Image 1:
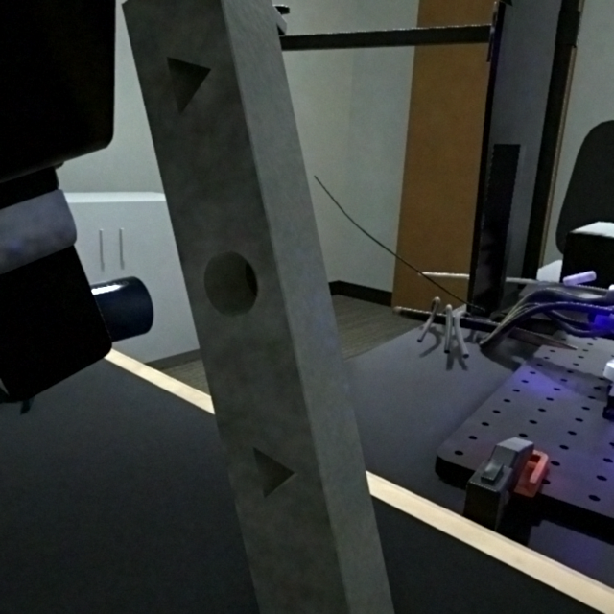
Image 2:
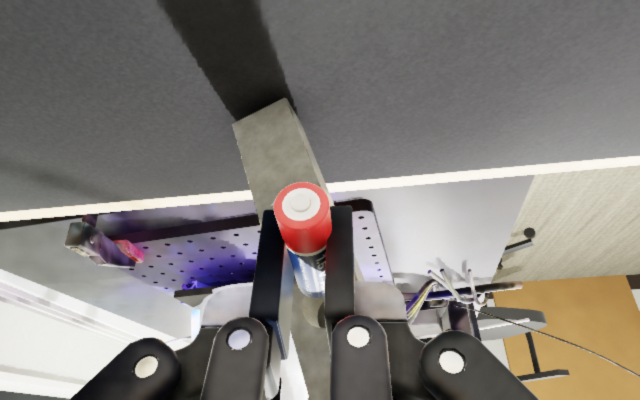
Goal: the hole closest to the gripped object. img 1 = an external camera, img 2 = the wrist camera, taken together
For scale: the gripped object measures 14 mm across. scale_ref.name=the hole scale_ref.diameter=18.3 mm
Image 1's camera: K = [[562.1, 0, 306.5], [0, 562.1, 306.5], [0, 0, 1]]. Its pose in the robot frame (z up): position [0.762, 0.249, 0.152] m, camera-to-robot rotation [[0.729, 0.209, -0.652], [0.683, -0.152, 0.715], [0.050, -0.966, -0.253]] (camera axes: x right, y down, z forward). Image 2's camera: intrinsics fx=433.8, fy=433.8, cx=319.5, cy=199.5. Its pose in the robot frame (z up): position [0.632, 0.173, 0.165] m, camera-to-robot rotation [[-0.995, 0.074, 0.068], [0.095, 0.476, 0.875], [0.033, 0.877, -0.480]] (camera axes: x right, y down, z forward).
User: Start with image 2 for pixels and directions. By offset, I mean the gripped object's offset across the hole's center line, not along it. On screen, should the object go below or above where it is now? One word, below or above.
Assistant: below
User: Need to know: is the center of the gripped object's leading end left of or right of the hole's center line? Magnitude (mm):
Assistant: right, 6.1 mm
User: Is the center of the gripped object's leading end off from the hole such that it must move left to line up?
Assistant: yes
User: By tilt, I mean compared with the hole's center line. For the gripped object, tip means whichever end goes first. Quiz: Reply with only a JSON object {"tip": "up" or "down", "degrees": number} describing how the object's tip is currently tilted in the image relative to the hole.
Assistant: {"tip": "down", "degrees": 4.2}
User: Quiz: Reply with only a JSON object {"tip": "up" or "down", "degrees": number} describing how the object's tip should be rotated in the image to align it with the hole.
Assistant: {"tip": "up", "degrees": 4.2}
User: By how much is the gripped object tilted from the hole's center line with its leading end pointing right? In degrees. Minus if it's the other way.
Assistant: -13.8
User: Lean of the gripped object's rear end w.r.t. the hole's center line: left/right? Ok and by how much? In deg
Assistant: right, 13.8°
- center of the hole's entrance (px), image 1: (230, 284)
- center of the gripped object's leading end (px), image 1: (140, 304)
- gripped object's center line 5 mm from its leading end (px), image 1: (120, 309)
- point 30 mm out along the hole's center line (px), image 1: (148, 305)
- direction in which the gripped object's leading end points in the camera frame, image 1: [0.70, -0.21, 0.68]
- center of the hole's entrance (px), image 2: (323, 304)
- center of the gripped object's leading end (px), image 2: (317, 279)
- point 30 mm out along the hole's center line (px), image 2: (296, 282)
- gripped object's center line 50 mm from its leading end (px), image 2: (300, 203)
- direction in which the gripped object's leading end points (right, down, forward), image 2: [0.08, 0.53, 0.84]
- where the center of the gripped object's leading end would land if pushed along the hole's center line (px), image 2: (338, 298)
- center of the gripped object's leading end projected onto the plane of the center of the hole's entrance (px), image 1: (212, 286)
